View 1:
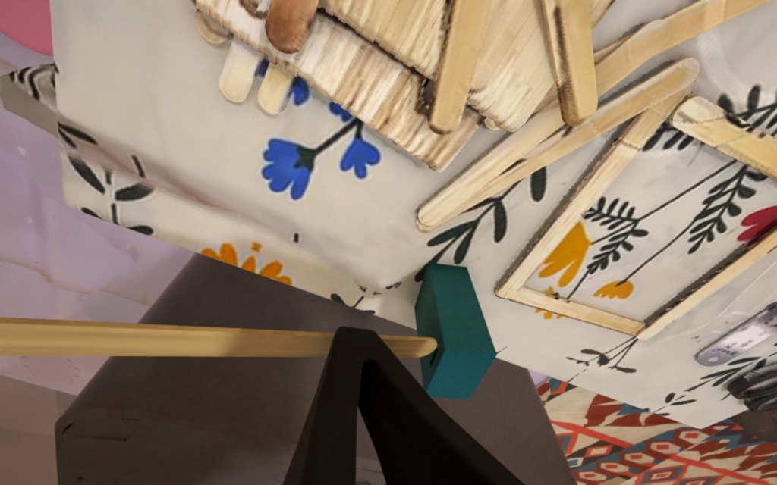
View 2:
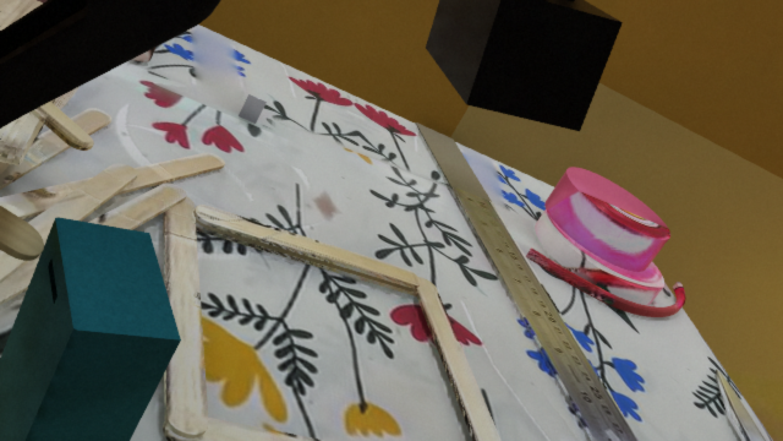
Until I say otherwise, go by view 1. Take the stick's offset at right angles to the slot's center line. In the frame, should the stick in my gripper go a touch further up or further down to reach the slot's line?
down

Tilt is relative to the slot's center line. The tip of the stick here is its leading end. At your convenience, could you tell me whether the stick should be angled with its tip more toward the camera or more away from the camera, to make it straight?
Toward

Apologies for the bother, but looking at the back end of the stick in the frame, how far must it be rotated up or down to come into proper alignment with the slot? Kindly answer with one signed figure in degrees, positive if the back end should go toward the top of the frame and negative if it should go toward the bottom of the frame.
+3°

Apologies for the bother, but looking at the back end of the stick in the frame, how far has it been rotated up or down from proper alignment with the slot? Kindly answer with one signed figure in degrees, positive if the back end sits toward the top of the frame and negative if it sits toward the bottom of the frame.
-3°

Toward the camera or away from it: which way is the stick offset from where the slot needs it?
Toward
